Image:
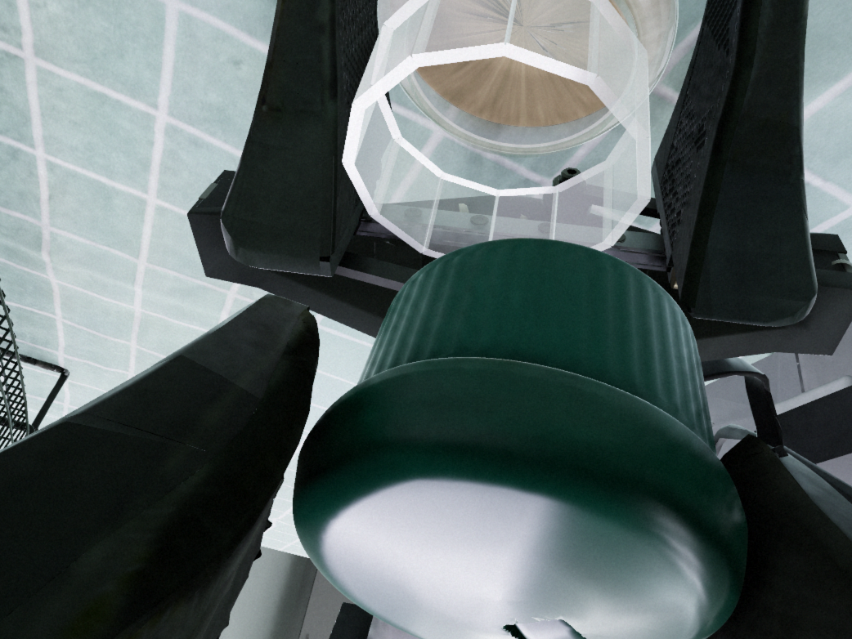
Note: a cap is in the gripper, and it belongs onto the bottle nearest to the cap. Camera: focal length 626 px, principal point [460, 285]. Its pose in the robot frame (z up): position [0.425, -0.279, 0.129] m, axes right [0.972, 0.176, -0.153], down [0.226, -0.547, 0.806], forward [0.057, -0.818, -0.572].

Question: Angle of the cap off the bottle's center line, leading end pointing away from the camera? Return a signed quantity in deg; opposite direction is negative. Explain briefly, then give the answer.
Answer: If it were straight, the cap would be seen about 61° from end-on
It's seen about 46° from end-on
Its back end leans 61 - 46 = 15° closer to the camera, so its leading end points farther from the camera
Answer: 15
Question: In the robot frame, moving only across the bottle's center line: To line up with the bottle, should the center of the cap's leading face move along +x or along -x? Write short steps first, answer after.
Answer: Move right ≈ -6.8 mm, along [0.99, 0.17, 0.00]
Move farther from the camera ≈ -13.9 mm, along [0.17, -0.99, 0.00]
x: -6.8 × 0.99 + -13.9 × 0.17 = -9.1 mm
Answer: -x
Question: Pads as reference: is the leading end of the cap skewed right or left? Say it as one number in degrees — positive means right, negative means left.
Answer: 3
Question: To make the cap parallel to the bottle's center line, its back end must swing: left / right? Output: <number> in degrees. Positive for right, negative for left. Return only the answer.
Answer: 2
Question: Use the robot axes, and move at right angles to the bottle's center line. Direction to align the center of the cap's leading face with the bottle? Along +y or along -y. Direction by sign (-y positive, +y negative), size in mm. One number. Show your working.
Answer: Move right ≈ -6.8 mm, along [0.99, 0.17, 0.00]
Move farther from the camera ≈ -13.9 mm, along [0.17, -0.99, 0.00]
y: -6.8 × 0.17 + -13.9 × -0.99 = 12.6 mm
Answer: -12.6
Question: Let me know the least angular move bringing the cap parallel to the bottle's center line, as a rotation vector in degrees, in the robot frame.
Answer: [14, 4, 0]
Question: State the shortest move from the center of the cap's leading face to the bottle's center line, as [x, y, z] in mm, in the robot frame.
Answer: [-9.0, 12.6, 0.0]
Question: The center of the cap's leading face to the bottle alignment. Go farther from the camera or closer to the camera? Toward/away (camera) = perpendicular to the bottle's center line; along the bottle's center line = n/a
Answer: closer
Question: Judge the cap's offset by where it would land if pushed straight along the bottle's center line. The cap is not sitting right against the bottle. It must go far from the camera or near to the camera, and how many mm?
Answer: Near to the camera, by 13.9 mm.
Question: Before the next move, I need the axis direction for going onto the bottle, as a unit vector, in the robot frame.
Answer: [0.00, 0.00, -1.00]
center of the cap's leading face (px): [533, 363]
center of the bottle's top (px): [492, 182]
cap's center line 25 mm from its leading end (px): [504, 596]
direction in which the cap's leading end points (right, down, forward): [0.18, -0.62, 0.76]
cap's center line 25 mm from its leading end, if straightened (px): [508, 622]
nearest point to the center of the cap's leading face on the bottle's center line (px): [475, 279]
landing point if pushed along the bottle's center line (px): [542, 272]
